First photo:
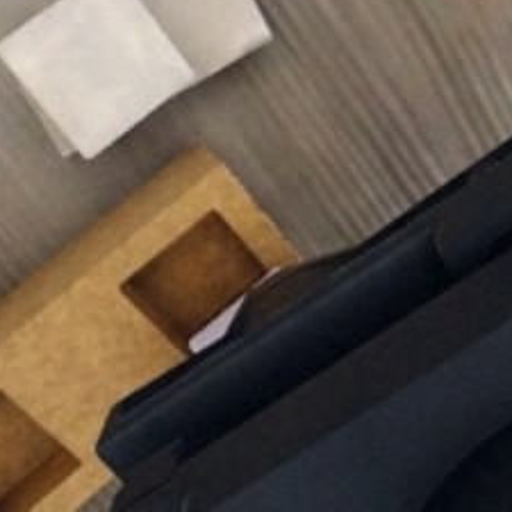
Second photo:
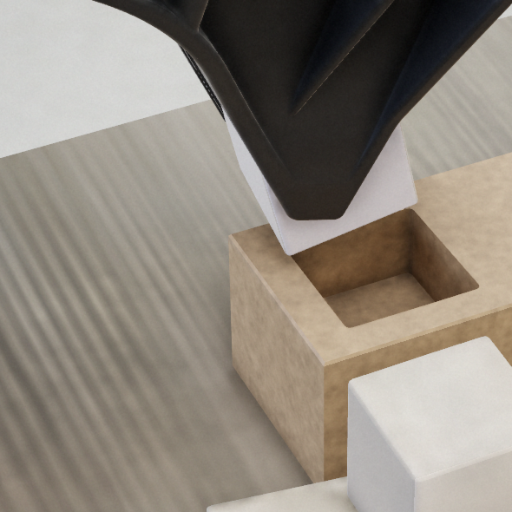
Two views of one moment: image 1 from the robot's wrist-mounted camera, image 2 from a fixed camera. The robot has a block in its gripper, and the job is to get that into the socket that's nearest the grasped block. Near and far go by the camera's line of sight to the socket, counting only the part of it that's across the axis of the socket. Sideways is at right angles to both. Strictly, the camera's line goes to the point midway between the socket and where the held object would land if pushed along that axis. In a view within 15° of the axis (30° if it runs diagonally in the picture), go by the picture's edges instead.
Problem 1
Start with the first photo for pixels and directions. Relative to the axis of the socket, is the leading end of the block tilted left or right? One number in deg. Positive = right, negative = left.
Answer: -13
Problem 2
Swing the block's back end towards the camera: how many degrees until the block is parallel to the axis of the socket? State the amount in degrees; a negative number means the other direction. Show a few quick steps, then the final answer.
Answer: Leading end at [266, 347]
10 mm back along its center line: [282, 354]
If it were straight, that would be at [277, 365]
The difference has a component of 4.8 px closer to the camera
At about 3.73 px/mm, that's 4.8 / 3.73 = 1.3 mm
Its back end leans asin(1.3 / 10) = 7° that way, so its leading end points farther from the camera
So: -7
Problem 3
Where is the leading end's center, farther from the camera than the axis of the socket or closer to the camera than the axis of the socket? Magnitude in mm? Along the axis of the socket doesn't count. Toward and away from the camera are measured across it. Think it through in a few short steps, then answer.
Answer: The first photo: leading end at [266, 347], socket at [204, 288]
The second photo: leading end at [328, 184], socket at [380, 266]
Let g be the gap along the axis, d the offset away from the first photo's camera, and s the offset to the right in the first photo
s ≈ 5.8 mm
In the first photo it looks 20.5 mm out along the axis: 0.38 g + 0.92 d - 0.04 s = 20.5
In the second photo it looks 16.8 mm out along the axis: 0.78 g + 0.6 d - 0.19 s = 16.8
Solving: g = 8.2 mm, d = 19.1 mm
So: 19.1 mm farther
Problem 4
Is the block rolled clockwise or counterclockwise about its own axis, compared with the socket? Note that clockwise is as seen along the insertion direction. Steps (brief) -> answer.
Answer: Across its leading end, its midline runs from [220, 389] to [309, 309]
Matched to the socket, that would run from [224, 393] to [305, 304]
So it's rolled about 6° clockwise
So: clockwise
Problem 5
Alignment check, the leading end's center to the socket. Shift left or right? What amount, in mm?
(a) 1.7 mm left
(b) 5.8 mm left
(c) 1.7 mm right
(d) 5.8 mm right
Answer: b
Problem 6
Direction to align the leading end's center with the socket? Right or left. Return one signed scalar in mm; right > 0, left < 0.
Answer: -5.8
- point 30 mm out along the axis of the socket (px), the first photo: [229, 335]
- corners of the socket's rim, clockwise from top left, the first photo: [116, 287], [214, 206], [284, 289], [193, 368]
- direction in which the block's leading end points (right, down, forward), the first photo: [-0.45, 0.07, 0.89]
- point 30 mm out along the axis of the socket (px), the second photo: [383, 147]
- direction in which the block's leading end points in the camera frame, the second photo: [0.17, 0.63, 0.76]
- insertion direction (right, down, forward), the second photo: [-0.01, 0.78, 0.63]
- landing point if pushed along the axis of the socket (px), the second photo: [328, 216]
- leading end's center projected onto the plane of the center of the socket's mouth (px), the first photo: [258, 334]
